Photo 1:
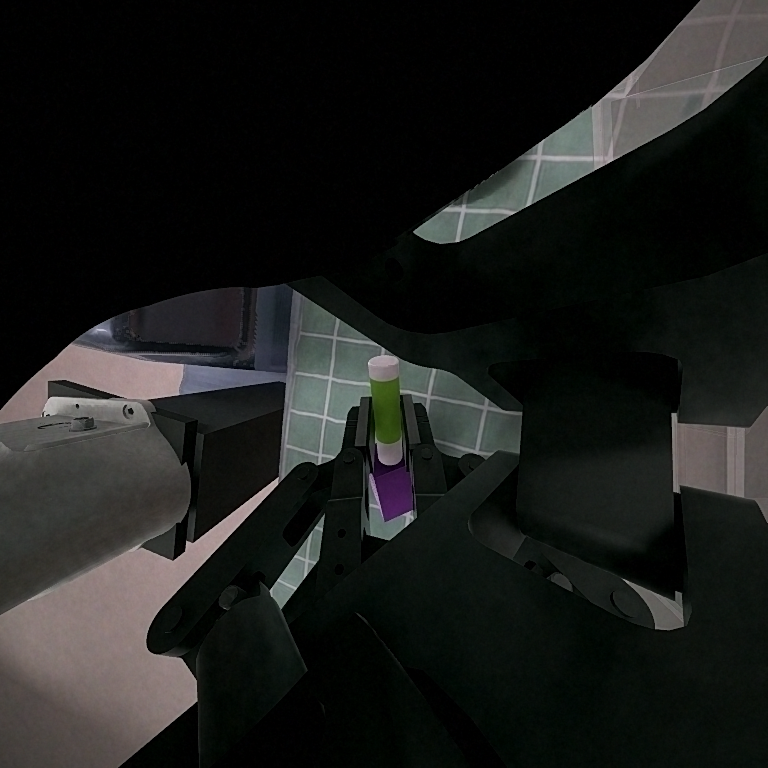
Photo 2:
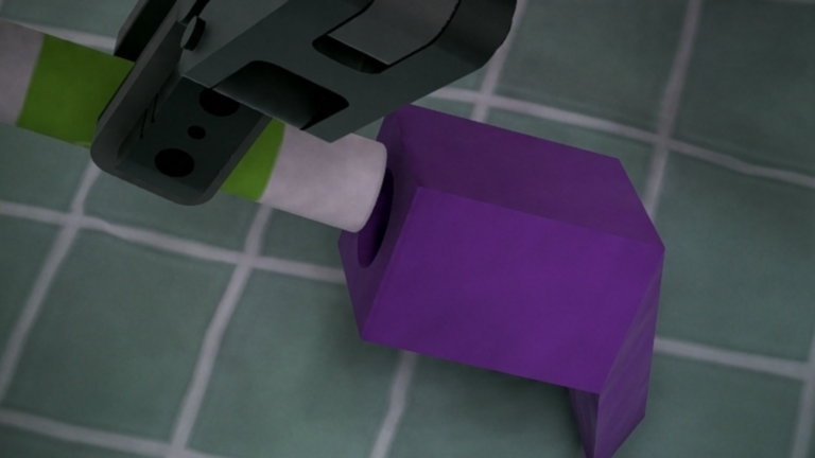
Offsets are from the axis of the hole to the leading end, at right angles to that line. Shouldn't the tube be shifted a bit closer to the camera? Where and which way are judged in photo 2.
No

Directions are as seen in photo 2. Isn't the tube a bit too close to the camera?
Yes

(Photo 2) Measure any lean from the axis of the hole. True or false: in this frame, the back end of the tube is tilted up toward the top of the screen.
True

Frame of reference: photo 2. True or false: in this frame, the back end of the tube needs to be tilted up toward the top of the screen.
False

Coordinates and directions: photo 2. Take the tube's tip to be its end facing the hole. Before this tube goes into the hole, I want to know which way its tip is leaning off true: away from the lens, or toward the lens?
Toward the lens

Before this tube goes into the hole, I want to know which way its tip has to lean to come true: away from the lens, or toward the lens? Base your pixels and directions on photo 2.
Away from the lens

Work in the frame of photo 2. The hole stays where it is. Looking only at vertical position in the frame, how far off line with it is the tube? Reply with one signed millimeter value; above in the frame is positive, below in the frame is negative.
+5 mm

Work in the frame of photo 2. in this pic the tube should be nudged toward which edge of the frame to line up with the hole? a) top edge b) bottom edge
b
